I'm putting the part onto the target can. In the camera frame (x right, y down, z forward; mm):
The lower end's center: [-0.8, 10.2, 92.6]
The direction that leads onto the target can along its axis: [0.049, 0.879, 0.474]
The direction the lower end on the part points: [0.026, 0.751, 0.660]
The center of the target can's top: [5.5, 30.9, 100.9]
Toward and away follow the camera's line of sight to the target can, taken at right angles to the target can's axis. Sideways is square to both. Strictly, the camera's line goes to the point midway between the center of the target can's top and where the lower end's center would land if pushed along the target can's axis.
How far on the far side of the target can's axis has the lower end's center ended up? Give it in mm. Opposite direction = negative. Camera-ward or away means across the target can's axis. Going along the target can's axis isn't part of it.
3

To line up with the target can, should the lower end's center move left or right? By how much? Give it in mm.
5 mm right

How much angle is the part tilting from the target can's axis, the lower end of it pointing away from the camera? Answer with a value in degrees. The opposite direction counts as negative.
13.0

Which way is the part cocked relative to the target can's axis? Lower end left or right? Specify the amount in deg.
1.1 deg left
